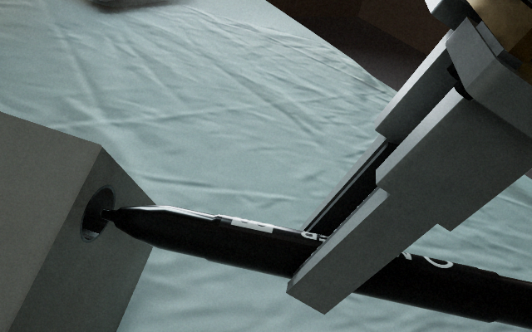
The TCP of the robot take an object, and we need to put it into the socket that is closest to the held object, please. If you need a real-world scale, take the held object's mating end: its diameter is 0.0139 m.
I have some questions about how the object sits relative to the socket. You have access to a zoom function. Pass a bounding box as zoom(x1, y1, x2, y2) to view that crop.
zoom(80, 110, 270, 300)
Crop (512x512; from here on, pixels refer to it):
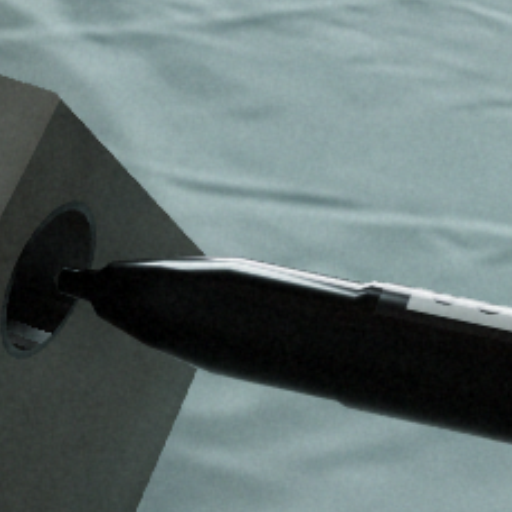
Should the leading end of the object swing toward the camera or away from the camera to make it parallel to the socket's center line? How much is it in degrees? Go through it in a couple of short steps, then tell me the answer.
If it were straight, the object would be seen about 65° from end-on
It's seen about 67° from end-on
Its back end leans 67 - 65 = 2° away from the camera, so its leading end points toward the camera
So: away, 2°
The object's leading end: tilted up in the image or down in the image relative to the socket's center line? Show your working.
Leading end at (53,277)
50 mm back along its center line: (462,365)
If it were straight, that would be at (446,417)
The difference has a component of 54.0 px up in the image
At about 8.93 px/mm, that's 54.0 / 8.93 = 6.0 mm
Its back end leans asin(6.0 / 50) = 7° that way, so its leading end points down in the image
So: down
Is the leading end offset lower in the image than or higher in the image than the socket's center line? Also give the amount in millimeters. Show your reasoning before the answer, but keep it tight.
Leading end at (53,277), socket at (50,279)
Gap along the axis ≈ 0.3 mm
Pushed straight in, it lands at (51,276)
Its miss has a component of 2.6 px up in the image
Scale that way ≈ 8.64 px/mm
Offset = 2.6 / 8.64 = 0.3 mm
So: higher, 0.3 mm
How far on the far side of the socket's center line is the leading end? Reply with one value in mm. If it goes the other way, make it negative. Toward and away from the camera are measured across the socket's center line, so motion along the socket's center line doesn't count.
-0.2
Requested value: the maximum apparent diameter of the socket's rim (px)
152 px
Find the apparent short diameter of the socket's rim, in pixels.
65 px
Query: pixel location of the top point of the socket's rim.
(80,210)
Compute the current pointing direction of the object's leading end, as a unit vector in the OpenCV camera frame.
[-0.98, -0.19, 0.09]
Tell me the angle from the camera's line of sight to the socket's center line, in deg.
65°
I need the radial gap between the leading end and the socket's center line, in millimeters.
0.4 mm
